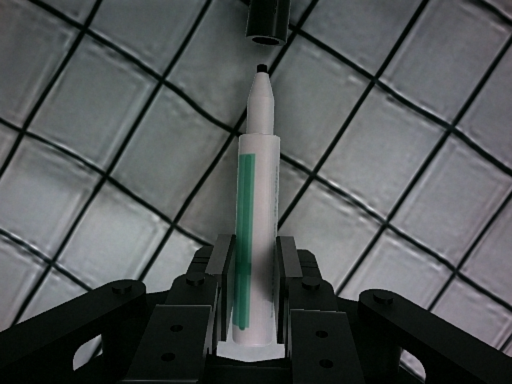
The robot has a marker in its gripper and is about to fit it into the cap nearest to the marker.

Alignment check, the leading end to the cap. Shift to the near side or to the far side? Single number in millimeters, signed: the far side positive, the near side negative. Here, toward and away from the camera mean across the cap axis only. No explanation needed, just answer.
+1.9
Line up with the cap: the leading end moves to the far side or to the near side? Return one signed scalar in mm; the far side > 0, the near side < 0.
+1.9
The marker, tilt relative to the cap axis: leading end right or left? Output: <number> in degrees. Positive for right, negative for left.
-5
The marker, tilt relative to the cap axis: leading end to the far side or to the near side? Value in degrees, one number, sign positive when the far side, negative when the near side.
+11
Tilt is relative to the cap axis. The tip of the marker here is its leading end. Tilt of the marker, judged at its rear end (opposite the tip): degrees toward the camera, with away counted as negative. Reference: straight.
11°
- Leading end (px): (262, 66)
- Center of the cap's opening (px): (265, 41)
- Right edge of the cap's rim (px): (279, 42)
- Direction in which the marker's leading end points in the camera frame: [0.04, -1.00, 0.06]
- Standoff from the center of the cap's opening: 9.6 mm
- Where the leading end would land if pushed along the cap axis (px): (265, 39)
